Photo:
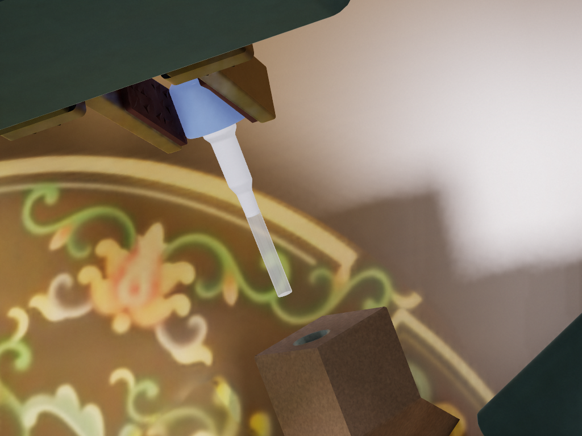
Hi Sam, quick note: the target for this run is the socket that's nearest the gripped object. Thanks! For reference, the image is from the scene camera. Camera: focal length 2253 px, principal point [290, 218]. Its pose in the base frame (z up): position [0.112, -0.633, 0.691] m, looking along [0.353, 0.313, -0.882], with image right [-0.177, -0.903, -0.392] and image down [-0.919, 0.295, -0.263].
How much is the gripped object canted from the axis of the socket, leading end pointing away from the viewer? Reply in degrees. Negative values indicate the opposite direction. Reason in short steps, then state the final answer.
If it were straight, the gripped object would be seen about 80° from end-on
It's seen about 77° from end-on
Its back end leans 80 - 77 = 3° toward the viewer, so its leading end points away from the viewer
=> 3
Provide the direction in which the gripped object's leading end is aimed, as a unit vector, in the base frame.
[-0.83, 0.00, -0.55]
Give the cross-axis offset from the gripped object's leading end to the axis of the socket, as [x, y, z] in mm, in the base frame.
[-3.8, -5.5, 6.3]
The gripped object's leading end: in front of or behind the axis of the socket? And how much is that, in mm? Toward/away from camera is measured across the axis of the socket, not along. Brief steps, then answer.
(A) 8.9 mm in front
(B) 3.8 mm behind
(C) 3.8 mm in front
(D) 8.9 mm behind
Leading end at [285, 293], socket at [311, 337]
Gap along the axis ≈ 14.1 mm
Pushed straight in, it lands at [301, 335]
Its miss has a component of 5.7 px away from the viewer
Scale that way ≈ 0.64 px/mm
Offset = 5.7 / 0.64 = 8.9 mm
=> D
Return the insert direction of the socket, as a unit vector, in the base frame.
[-0.86, 0.00, -0.51]
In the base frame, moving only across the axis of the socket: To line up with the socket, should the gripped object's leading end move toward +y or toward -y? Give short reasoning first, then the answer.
Move to the right ≈ 2.8 mm, along [0.17, -0.94, -0.28]
Move away from the viewer ≈ -8.8 mm, along [0.48, 0.33, -0.81]
y: 2.8 × -0.94 + -8.8 × 0.33 = -5.5 mm
=> -y
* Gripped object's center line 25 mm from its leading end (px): [255, 221]
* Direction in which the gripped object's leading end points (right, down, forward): [0.36, 0.91, 0.19]
